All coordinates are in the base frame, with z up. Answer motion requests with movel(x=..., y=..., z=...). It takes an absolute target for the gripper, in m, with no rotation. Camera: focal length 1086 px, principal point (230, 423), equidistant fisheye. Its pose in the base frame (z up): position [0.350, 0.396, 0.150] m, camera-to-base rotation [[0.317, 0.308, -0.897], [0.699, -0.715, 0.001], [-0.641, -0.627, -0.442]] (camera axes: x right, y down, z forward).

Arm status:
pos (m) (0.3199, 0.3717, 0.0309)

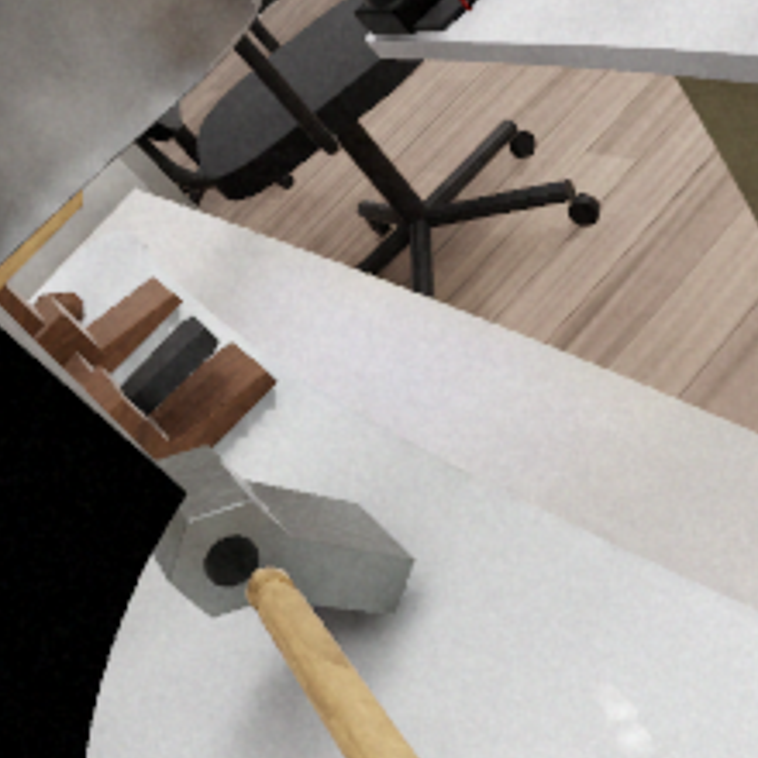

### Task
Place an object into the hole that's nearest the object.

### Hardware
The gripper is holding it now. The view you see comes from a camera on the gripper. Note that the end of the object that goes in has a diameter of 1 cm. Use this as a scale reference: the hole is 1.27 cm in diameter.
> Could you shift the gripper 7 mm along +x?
movel(x=0.3269, y=0.3717, z=0.0309)
